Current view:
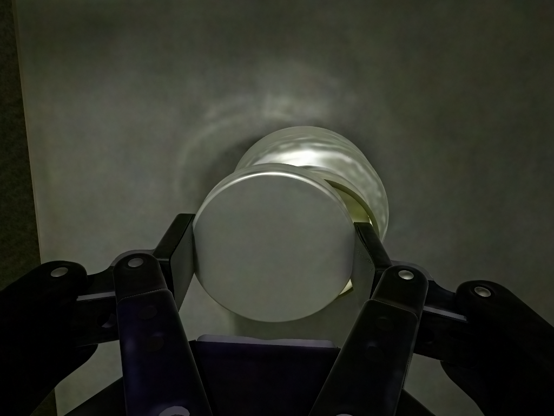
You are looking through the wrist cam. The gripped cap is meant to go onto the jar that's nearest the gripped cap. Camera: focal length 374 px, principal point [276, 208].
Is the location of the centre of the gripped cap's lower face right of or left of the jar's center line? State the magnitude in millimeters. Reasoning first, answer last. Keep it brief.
Leading end at [273, 238], jar at [308, 247]
Gap along the axis ≈ 0.9 mm
Pushed straight on, it lands at [273, 237]
Its miss has a component of 33.9 px left
Scale that way ≈ 2.42 px/mm
Offset = 33.9 / 2.42 = 14.0 mm
Answer: Left, 14.0 mm

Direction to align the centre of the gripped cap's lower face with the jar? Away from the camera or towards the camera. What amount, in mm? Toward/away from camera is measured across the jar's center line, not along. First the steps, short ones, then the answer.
Leading end at [273, 238], jar at [308, 247]
Gap along the axis ≈ 0.9 mm
Pushed straight on, it lands at [273, 237]
Its miss has a component of 9.9 px towards the camera
Scale that way ≈ 2.17 px/mm
Offset = 9.9 / 2.17 = 4.6 mm
Answer: Away, 4.6 mm

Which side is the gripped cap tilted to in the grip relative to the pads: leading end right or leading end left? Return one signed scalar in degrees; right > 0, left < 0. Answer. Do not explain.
0

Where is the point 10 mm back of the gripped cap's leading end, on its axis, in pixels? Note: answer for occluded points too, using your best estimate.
[273, 250]

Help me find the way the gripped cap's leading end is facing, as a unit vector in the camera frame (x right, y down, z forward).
[0.02, -0.36, 0.93]

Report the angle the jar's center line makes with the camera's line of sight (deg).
28°

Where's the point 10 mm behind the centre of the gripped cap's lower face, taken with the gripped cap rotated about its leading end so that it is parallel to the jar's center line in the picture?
[272, 250]

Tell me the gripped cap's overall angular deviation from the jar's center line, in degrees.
1°
